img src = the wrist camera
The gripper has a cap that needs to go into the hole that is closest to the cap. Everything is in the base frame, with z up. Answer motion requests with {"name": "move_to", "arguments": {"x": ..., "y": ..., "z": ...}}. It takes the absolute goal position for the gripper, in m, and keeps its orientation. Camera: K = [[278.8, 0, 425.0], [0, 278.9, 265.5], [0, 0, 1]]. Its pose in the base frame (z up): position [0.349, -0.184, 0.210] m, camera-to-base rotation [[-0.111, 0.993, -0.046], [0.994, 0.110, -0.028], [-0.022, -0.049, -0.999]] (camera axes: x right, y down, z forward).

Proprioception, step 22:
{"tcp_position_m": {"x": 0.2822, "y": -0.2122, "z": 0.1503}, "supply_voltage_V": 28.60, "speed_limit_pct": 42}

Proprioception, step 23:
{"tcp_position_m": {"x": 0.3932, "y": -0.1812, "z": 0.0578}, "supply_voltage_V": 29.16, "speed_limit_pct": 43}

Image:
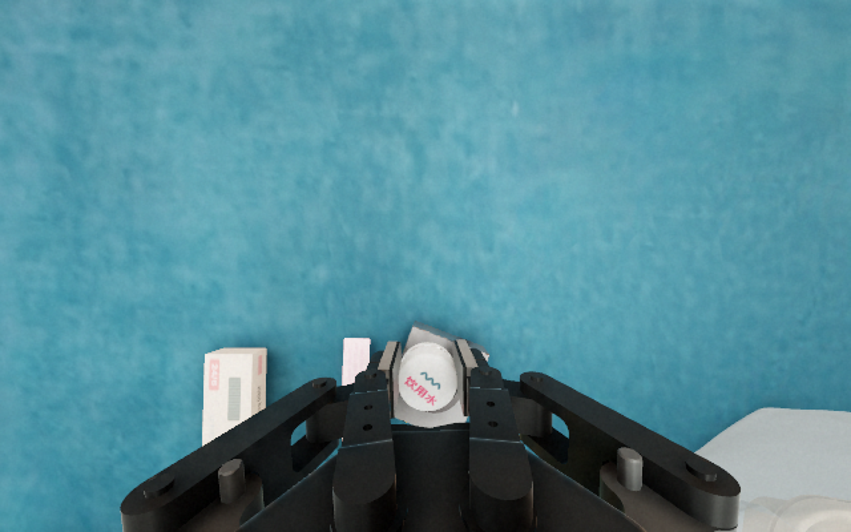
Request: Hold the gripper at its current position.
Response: {"name": "move_to", "arguments": {"x": 0.3932, "y": -0.1812, "z": 0.0578}}
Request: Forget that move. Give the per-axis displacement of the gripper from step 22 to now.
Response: {"x": 0.1110, "y": 0.0310, "z": -0.0925}
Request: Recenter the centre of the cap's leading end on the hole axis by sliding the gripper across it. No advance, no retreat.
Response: {"name": "move_to", "arguments": {"x": 0.4027, "y": -0.1758, "z": 0.0578}}
